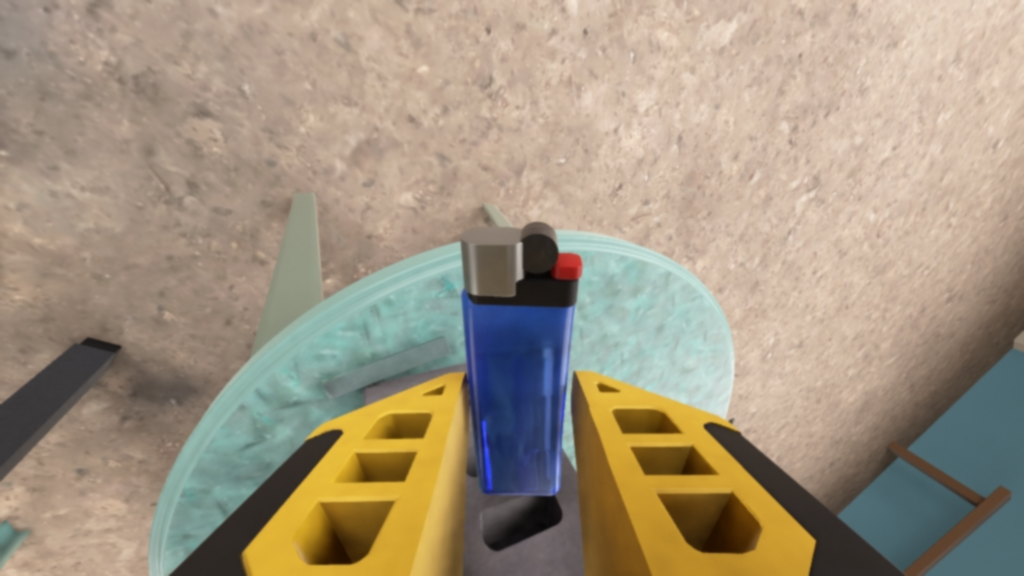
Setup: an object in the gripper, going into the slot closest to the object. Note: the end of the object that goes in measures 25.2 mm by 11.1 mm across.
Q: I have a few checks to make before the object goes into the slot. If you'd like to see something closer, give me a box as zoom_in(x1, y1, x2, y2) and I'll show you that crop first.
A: zoom_in(260, 106, 730, 576)
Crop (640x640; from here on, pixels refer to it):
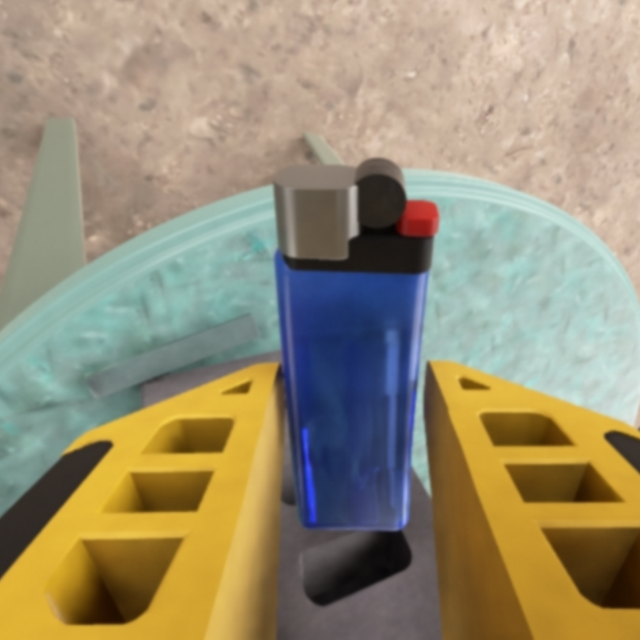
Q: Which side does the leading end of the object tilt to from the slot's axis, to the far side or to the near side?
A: Far side
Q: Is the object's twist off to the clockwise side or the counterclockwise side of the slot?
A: clockwise
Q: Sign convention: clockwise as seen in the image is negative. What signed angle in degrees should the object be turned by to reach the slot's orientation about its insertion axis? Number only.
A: 24.6
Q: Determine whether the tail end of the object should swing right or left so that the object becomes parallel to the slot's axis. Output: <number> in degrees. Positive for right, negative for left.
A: 0.5
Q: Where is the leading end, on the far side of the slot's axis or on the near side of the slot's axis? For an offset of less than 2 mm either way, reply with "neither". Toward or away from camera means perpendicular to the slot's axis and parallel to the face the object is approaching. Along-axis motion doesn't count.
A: neither
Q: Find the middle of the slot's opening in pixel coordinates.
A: (356, 560)
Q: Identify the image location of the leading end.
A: (353, 508)
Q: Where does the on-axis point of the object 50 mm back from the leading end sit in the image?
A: (354, 333)
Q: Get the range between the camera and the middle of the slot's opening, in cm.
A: 14.0 cm
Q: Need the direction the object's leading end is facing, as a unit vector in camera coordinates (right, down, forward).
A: [0.00, 0.88, 0.47]
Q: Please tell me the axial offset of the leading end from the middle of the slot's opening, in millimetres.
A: 18.8 mm
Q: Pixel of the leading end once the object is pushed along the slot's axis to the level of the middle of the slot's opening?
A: (351, 558)
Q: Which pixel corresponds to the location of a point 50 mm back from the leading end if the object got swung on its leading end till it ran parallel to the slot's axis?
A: (357, 328)
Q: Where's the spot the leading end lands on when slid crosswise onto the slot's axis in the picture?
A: (357, 511)
